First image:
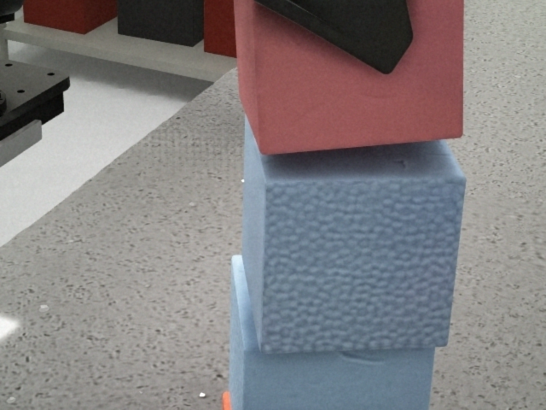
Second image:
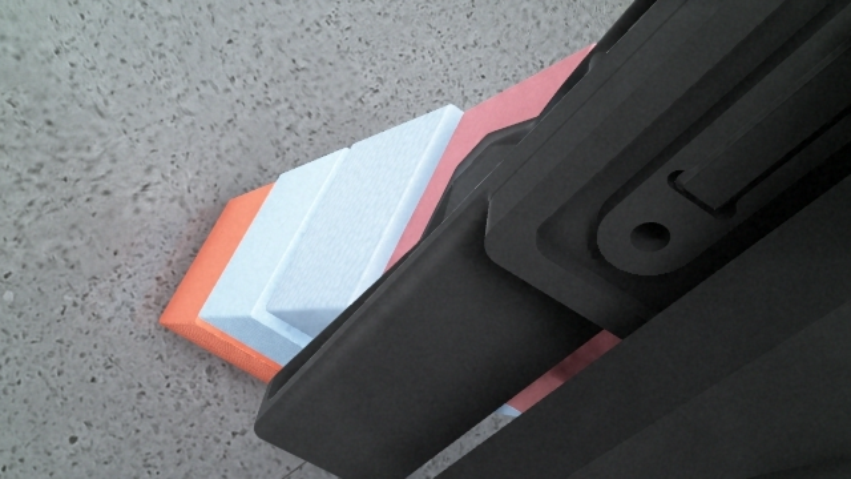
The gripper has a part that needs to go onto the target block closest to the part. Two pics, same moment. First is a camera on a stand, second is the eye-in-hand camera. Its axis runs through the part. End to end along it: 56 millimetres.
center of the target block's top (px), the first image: (349, 135)
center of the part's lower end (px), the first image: (344, 117)
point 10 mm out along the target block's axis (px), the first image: (351, 103)
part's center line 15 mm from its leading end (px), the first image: (343, 66)
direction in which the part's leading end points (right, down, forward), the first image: [0.05, 0.93, 0.36]
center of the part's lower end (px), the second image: (509, 271)
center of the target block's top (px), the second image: (494, 262)
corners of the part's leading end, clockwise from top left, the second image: (463, 109), (641, 227), (553, 431), (356, 322)
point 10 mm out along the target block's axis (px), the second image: (518, 260)
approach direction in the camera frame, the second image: [-0.49, 0.08, 0.87]
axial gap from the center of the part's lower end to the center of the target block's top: 6.1 mm
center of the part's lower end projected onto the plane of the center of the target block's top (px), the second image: (494, 272)
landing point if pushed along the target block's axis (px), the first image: (343, 137)

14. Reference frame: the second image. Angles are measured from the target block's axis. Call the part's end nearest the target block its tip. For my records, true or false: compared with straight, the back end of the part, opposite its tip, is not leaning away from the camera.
True

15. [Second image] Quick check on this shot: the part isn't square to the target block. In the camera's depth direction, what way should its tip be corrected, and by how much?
Toward the camera, 8°

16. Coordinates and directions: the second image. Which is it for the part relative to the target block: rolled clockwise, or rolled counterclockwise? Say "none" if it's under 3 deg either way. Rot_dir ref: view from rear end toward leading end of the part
none

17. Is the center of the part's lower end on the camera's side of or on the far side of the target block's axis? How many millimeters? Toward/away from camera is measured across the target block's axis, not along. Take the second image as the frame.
camera's side, 0.3 mm

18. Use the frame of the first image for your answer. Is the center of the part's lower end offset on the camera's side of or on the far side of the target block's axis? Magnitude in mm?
camera's side, 1.4 mm
